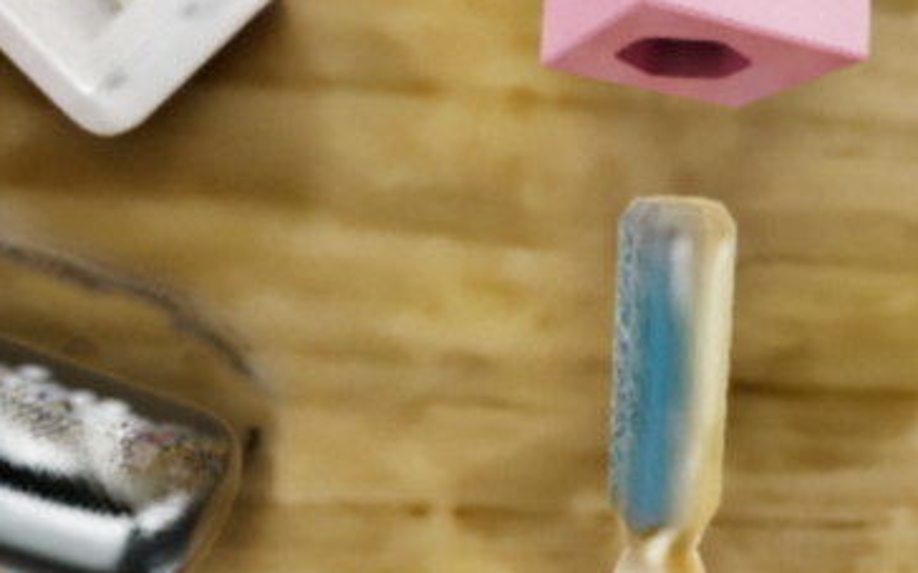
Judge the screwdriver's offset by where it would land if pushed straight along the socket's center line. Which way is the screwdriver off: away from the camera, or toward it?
away
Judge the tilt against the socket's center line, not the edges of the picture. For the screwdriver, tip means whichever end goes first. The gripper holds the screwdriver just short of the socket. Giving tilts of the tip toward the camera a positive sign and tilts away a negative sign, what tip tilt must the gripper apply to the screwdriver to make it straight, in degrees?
-15°
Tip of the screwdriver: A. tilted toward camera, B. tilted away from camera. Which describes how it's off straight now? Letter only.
A
